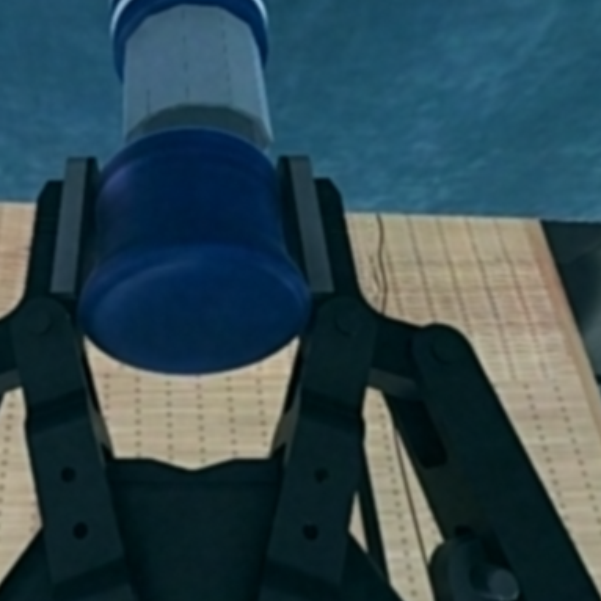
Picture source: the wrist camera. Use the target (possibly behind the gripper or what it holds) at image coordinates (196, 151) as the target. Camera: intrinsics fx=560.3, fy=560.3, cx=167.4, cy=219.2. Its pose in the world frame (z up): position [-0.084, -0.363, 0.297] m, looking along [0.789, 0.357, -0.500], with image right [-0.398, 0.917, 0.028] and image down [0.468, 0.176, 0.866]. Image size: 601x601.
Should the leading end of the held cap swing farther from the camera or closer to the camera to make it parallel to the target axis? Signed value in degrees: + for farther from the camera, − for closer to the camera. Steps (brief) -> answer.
If it were straight, the held cap would be seen about 58° from end-on
It's seen about 47° from end-on
Its back end leans 58 - 47 = 11° closer to the camera, so its leading end points farther from the camera
So: -11
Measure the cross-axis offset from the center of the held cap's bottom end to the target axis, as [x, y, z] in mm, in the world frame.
[-0.5, 3.5, 0.0]
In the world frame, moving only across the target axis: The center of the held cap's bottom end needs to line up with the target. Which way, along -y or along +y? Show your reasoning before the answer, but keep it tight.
Move right ≈ 3.3 mm, along [-0.46, 0.89, 0.00]
Move farther from the camera ≈ 1.1 mm, along [0.89, 0.46, 0.00]
y: 3.3 × 0.89 + 1.1 × 0.46 = 3.4 mm
So: +y
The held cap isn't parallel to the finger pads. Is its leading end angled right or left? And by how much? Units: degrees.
2° left
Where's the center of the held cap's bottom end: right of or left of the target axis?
left
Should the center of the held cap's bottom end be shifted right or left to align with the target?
right
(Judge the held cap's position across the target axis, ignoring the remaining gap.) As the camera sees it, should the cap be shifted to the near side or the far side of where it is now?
the far side
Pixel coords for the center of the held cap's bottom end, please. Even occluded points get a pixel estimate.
[187, 198]
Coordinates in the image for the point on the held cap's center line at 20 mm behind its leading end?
[191, 260]
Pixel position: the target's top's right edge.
[272, 146]
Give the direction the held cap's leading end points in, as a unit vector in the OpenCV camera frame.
[-0.02, -0.75, 0.66]
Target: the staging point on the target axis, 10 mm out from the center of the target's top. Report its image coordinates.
[198, 182]
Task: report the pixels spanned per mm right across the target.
3.7
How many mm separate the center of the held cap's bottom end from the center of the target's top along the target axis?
15.4 mm
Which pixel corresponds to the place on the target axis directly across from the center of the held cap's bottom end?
[200, 199]
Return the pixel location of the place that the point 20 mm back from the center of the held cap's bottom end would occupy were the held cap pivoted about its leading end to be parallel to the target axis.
[190, 269]
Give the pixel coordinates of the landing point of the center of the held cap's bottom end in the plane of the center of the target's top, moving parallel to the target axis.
[184, 150]
